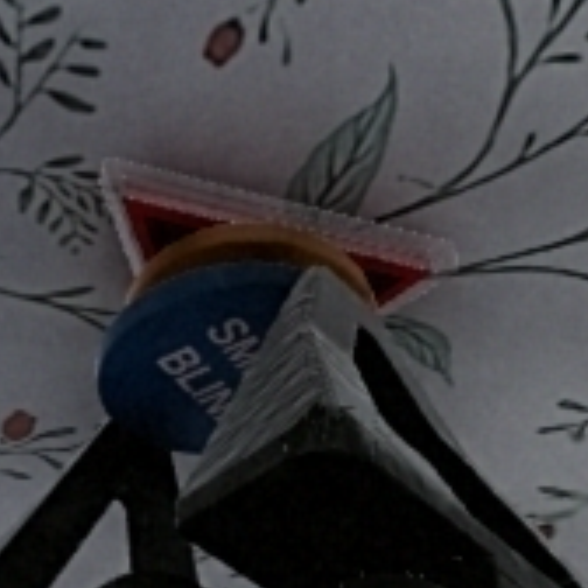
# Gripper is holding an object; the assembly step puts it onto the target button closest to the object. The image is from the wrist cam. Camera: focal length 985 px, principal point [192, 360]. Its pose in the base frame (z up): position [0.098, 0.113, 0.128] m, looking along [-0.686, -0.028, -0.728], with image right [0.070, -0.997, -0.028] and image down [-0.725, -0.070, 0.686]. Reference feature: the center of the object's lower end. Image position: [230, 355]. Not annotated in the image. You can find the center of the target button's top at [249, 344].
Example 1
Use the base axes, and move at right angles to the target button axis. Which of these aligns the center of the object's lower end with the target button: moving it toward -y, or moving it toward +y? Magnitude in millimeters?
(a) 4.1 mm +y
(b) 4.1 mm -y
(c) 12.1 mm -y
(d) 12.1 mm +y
b
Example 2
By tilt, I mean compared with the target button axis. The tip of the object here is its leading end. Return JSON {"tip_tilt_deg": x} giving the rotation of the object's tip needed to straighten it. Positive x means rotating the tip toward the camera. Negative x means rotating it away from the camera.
{"tip_tilt_deg": -8}
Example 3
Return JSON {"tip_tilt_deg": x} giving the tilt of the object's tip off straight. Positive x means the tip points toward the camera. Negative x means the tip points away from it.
{"tip_tilt_deg": 8}
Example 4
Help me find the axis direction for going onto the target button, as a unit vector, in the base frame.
[0.00, 0.00, -1.00]
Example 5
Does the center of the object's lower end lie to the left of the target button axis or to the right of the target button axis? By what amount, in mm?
Left, 3.7 mm
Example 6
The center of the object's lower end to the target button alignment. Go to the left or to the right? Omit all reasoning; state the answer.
Right
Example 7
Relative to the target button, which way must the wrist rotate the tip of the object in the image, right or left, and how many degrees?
Right, 8 degrees
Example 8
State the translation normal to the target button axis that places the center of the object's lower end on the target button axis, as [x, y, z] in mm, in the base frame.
[-3.5, -4.1, 0.0]
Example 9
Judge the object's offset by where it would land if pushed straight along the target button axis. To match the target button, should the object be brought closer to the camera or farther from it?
Farther
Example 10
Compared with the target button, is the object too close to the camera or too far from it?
Too close
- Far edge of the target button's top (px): [249, 432]
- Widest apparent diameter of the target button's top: 257 px
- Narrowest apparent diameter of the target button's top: 192 px
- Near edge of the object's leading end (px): [230, 260]
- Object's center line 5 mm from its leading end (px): [234, 376]
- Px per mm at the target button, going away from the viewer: 3.9
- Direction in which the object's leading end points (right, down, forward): [-0.12, -0.77, 0.63]
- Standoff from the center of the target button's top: 7.2 mm
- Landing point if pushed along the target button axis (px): [230, 328]
